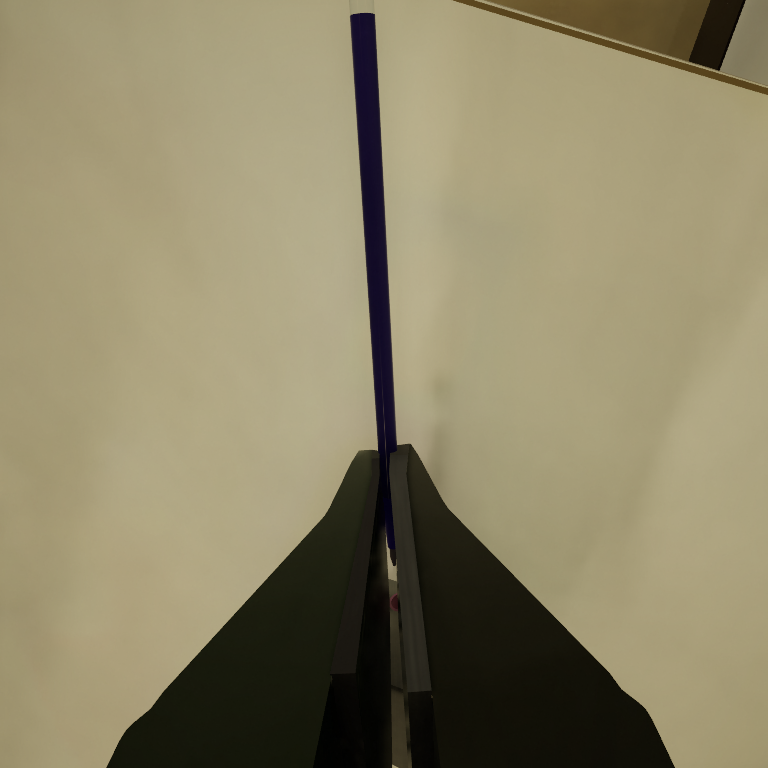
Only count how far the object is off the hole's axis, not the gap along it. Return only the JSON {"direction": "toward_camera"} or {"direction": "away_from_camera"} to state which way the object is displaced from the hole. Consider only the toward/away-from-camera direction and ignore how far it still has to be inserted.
{"direction": "away_from_camera"}
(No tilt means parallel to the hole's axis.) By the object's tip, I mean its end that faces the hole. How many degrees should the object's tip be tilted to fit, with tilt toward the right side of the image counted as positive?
8.4°
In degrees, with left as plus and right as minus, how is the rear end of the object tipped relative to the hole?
-8.4°
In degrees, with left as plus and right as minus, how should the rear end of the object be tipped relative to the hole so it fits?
+8.4°
